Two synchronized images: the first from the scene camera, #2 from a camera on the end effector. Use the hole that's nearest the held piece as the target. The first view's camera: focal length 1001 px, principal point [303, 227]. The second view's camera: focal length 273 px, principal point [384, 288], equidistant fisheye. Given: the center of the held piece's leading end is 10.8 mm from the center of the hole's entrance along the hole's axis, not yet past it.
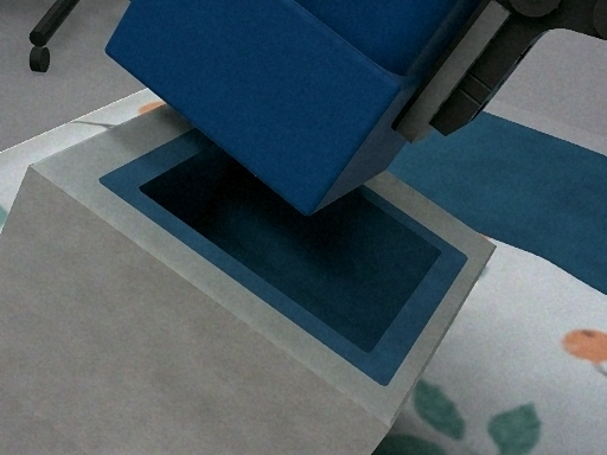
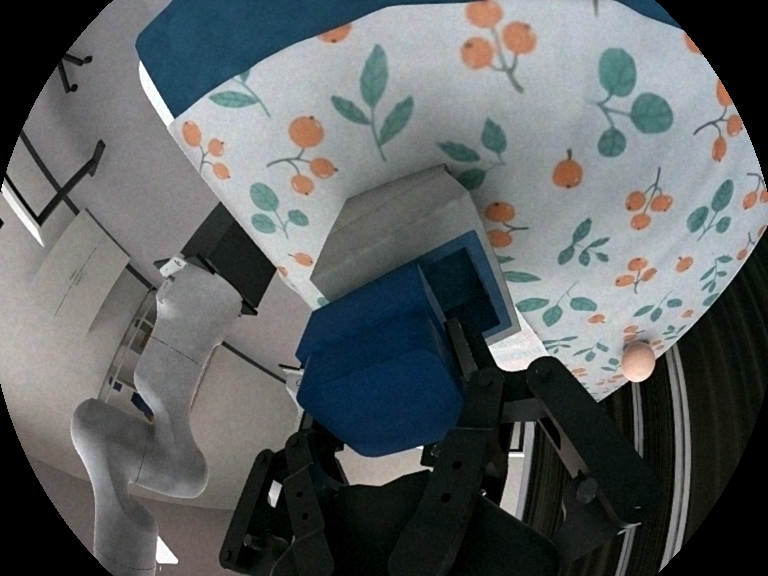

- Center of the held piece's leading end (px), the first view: [255, 117]
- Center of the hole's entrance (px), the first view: [304, 223]
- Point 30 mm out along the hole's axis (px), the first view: [361, 126]
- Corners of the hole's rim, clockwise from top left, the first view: [136, 188], [253, 121], [442, 251], [368, 354]
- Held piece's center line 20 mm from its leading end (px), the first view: [297, 54]
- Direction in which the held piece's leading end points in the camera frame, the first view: [-0.54, 0.75, 0.39]
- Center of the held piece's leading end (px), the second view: [389, 330]
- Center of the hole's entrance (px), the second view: [437, 312]
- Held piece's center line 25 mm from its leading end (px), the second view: [389, 360]
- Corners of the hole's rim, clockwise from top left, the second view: [362, 298], [467, 245], [501, 324], [414, 361]
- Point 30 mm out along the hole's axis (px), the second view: [446, 350]
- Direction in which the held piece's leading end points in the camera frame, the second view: [0.00, -0.46, 0.89]
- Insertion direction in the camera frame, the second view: [0.00, -0.57, 0.82]
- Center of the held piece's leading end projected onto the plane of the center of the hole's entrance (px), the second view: [388, 318]
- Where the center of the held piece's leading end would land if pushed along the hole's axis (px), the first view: [238, 150]
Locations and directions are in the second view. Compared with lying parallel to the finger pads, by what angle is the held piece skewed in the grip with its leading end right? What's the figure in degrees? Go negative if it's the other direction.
1
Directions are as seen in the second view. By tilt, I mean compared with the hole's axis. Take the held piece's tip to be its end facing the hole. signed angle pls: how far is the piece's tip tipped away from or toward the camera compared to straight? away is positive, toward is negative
+7°
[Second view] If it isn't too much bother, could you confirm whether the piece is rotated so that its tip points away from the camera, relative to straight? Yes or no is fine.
Yes
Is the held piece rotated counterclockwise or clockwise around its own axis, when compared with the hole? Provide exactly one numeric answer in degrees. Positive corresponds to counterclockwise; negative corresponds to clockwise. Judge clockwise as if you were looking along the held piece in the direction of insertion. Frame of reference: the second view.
-3
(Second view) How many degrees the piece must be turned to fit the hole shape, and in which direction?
3° counterclockwise
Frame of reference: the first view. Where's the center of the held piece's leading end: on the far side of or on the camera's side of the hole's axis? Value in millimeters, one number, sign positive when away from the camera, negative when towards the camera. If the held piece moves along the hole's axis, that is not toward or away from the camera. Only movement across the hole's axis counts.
16.9
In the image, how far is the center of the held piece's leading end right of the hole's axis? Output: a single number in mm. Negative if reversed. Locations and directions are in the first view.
-23.8
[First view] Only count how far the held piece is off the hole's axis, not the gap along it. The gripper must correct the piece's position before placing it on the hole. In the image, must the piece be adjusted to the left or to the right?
To the right
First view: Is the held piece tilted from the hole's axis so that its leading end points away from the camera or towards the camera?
Towards
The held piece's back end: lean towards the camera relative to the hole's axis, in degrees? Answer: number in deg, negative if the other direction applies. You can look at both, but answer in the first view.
-5
